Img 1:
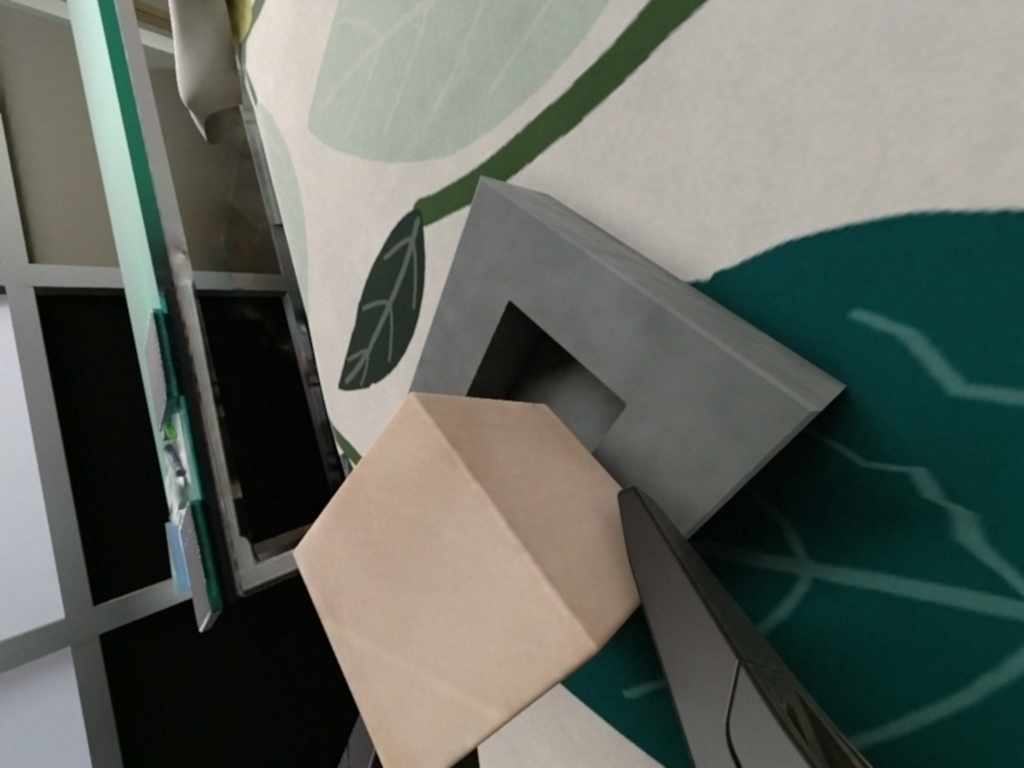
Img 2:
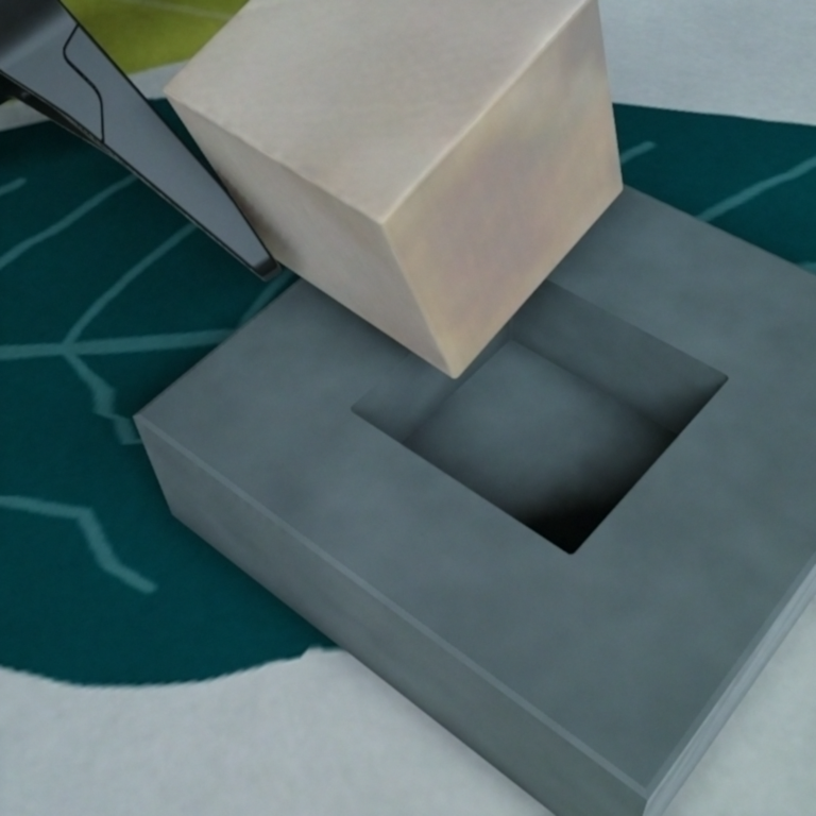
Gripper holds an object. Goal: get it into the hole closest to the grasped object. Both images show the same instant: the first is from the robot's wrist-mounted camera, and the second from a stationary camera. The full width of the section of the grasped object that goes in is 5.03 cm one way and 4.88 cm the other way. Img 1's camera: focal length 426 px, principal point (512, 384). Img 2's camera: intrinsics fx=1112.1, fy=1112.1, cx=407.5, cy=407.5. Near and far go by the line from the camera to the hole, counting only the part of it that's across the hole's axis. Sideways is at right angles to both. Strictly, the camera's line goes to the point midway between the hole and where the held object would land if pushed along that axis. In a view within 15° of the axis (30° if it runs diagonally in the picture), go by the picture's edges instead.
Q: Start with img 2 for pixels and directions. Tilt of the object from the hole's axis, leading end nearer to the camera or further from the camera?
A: Further
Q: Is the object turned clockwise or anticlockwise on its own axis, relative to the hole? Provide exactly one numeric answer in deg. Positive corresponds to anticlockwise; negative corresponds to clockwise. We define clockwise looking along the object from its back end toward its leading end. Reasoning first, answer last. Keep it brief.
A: Across its leading end, its midline runs from (360, 317) to (520, 135)
Matched to the hole, that would run from (364, 320) to (515, 133)
So it's rolled about 3° clockwise
So: -3
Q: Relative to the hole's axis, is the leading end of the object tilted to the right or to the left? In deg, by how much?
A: Right, 11°
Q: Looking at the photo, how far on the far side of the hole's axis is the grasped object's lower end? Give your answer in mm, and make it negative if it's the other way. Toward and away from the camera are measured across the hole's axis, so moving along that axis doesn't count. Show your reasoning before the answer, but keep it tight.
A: Img 2: leading end at (442, 224), hole at (539, 393)
Img 1: leading end at (546, 531), hole at (526, 409)
Let g be the gap along the axis, d the offset away from img 2's camera, and s the offset to the right in img 2
s ≈ -18.6 mm
In img 2 it looks 31.2 mm out along the axis: 0.63 g + 0.78 d + 0.06 s = 31.2
In img 1 it looks 33.0 mm across the axis (down is positive): 0.96 d - 0.27 s = 33.0
Solving: g = 15.2 mm, d = 29.1 mm
So: 29.1
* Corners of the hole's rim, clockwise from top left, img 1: (507, 298), (627, 404), (545, 519), (458, 412)
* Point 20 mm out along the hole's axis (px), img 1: (479, 421)
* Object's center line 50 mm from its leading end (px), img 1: (407, 592)
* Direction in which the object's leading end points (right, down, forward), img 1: [0.55, 0.08, 0.83]
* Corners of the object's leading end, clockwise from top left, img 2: (427, 87), (624, 189), (459, 383), (271, 257)
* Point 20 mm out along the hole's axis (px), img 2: (544, 320)
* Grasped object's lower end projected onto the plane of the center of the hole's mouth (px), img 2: (444, 281)
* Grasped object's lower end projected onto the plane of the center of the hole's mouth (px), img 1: (579, 511)
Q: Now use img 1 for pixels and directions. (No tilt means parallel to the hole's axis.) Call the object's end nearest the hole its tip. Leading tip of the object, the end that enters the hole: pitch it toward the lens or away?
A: Toward the lens
